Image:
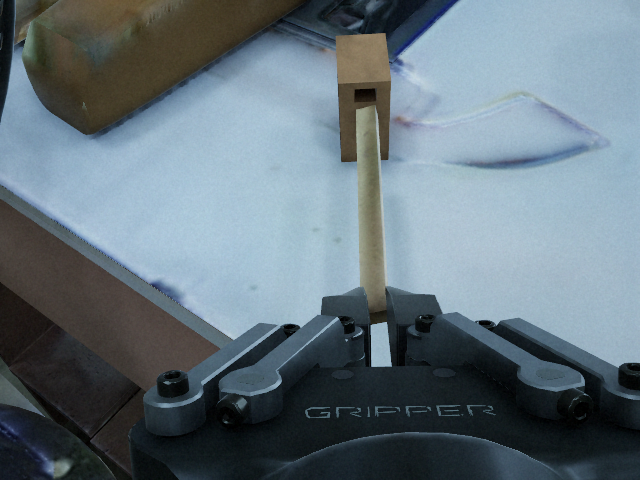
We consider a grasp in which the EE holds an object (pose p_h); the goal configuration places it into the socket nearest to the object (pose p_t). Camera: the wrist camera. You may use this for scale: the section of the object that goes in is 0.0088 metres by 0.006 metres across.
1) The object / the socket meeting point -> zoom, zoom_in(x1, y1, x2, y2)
zoom_in(310, 70, 420, 180)
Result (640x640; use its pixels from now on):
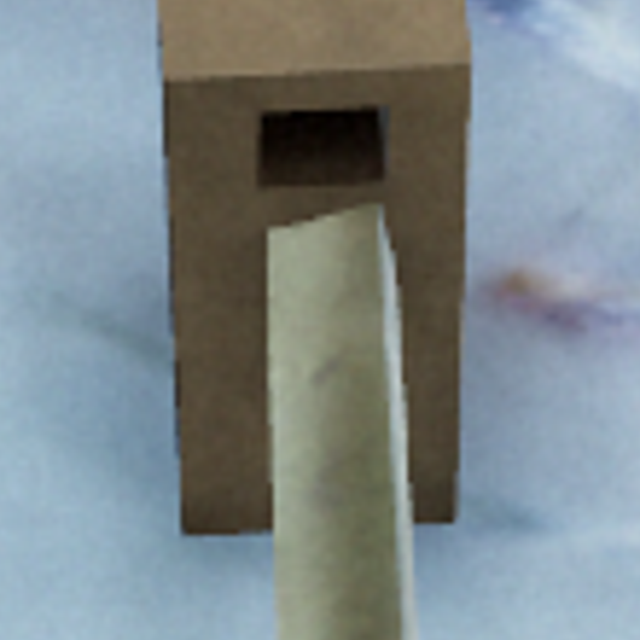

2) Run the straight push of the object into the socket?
Not yet. Swing the object's tail end 5° away from the viewer, pivoting on its leading end. Roll it 15° clockwise, as seen from its tail end. Shift the object 2.3 mm away from the viewer. Then guide it straight in.
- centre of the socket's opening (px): [323, 148]
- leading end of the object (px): [331, 248]
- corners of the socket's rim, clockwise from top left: [256, 113], [390, 106], [389, 182], [257, 189]
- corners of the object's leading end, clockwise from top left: [264, 230], [378, 202], [397, 266], [285, 293]
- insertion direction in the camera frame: [-0.02, -0.78, 0.63]
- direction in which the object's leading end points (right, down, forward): [0.02, -0.72, 0.69]
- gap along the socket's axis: 14.4 mm
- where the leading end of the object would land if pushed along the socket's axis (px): [320, 124]
